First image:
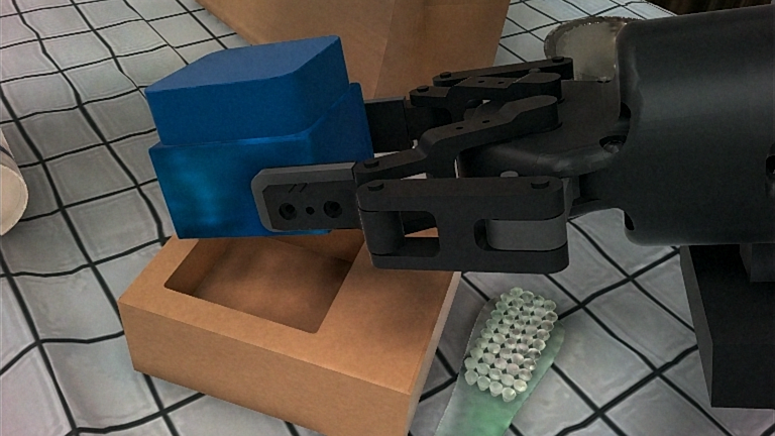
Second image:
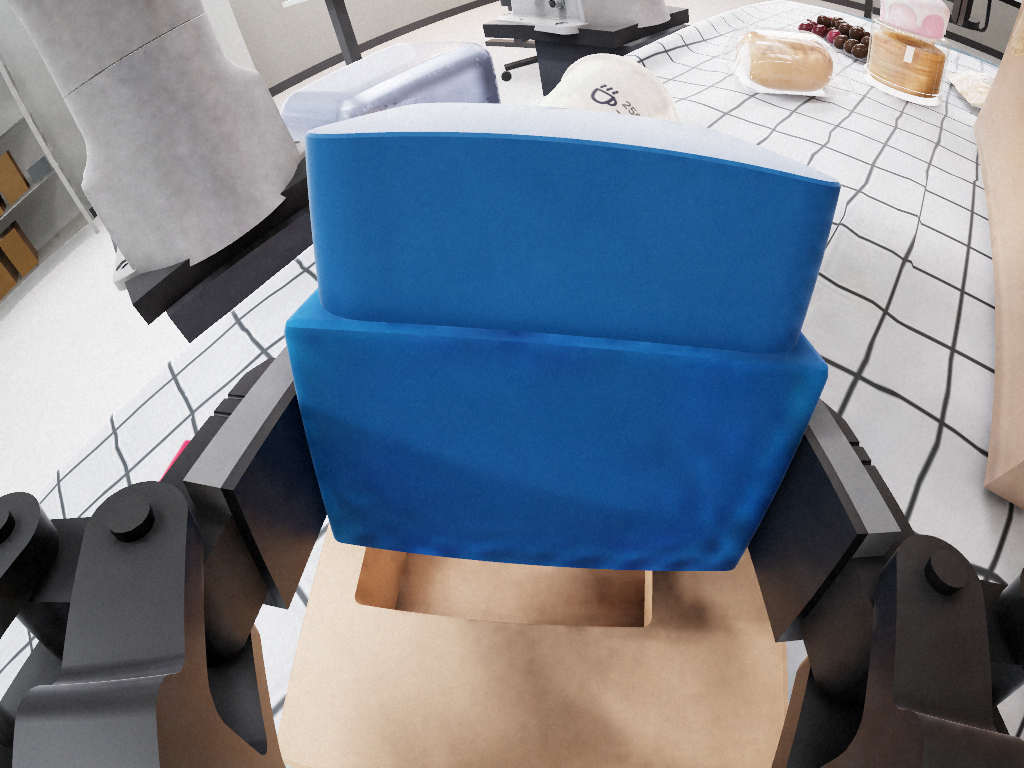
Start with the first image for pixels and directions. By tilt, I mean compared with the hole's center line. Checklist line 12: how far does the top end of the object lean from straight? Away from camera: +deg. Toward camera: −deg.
17.4°

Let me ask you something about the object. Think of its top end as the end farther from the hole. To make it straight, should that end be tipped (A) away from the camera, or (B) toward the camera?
B

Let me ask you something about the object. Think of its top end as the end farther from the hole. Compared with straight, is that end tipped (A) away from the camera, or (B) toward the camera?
A

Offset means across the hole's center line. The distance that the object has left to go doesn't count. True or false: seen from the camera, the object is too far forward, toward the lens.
False

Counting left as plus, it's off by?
-4.6 mm

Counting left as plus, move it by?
4.6 mm

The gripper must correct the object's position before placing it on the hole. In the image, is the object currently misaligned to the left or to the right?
To the right

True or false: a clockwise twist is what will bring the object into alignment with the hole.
True

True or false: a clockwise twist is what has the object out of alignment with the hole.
False

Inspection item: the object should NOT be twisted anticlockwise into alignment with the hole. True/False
True

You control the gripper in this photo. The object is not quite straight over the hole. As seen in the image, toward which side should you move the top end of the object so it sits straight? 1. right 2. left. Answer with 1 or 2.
1

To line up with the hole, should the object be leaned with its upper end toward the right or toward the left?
Its upper end should be leaned toward the right.
